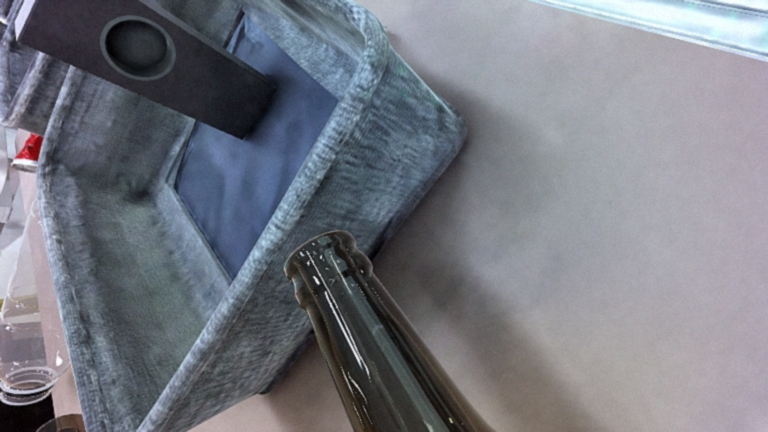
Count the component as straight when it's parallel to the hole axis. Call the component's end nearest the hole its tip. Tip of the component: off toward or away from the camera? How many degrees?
Toward, 12°
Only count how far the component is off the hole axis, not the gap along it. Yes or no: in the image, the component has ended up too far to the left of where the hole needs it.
No
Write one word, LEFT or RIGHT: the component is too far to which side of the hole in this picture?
RIGHT
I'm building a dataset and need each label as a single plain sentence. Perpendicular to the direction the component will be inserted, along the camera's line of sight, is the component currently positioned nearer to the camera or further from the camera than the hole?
It is positioned further from the camera.
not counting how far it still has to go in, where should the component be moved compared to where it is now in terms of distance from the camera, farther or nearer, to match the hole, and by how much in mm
nearer, 4.5 mm
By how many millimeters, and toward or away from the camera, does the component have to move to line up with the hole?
4.5 mm toward the camera.
